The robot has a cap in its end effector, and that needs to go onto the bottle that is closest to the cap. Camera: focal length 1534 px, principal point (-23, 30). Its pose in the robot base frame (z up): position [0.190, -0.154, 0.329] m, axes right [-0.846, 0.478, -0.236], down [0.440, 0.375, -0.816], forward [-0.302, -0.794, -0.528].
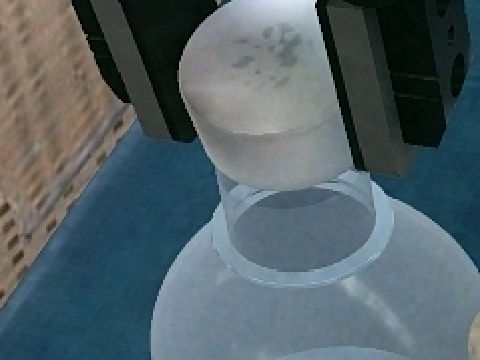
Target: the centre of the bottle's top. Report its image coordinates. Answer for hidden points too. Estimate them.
(300, 220)
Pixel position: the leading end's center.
(292, 114)
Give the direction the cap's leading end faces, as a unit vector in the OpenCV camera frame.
[0.36, 0.64, 0.68]
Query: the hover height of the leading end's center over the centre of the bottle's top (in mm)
26.4
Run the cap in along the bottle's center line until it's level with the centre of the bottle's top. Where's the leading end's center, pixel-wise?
(312, 237)
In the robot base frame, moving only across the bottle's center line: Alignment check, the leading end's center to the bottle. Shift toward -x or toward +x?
-x
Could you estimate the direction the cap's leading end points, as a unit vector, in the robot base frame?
[-0.23, -0.12, -0.97]
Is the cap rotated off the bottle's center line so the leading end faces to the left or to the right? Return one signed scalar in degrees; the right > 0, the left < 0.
7
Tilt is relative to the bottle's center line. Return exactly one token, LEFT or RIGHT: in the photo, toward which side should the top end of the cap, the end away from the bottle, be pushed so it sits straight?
RIGHT
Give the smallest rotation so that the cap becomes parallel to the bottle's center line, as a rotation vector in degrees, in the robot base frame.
[7, -13, 0]
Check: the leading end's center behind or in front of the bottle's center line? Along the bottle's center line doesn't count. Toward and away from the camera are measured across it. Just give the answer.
In front
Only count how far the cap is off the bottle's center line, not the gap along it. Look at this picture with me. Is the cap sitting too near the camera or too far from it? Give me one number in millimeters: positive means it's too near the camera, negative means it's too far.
+4.7 mm
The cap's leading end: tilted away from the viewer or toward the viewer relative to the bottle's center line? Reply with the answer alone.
Away
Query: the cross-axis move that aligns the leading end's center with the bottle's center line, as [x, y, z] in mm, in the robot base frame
[-1.3, -4.8, 0.0]
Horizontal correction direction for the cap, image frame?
left
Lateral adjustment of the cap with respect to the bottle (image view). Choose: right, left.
Left
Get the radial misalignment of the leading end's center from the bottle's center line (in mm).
4.9
